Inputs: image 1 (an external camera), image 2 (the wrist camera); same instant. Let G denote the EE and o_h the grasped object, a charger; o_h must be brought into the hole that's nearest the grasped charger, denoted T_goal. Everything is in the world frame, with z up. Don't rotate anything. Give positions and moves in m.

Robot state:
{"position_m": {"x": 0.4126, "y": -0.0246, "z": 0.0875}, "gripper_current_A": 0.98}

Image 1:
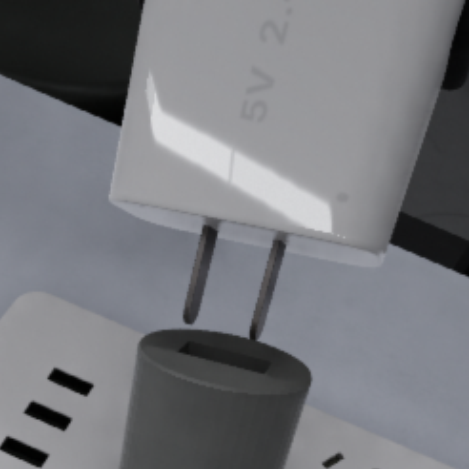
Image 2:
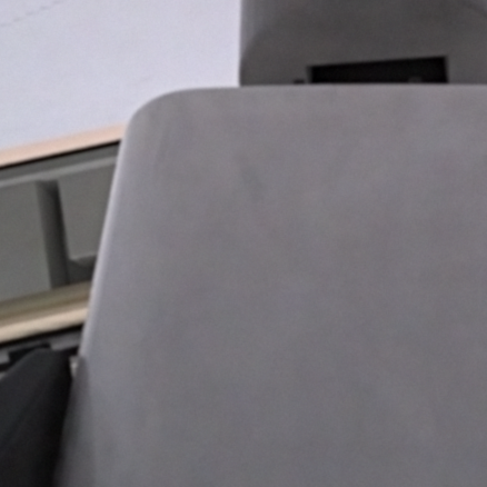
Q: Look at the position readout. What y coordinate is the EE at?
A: -0.0246 m
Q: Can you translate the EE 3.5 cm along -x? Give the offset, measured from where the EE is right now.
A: {"x": -0.0350, "y": 0.0000, "z": 0.0000}
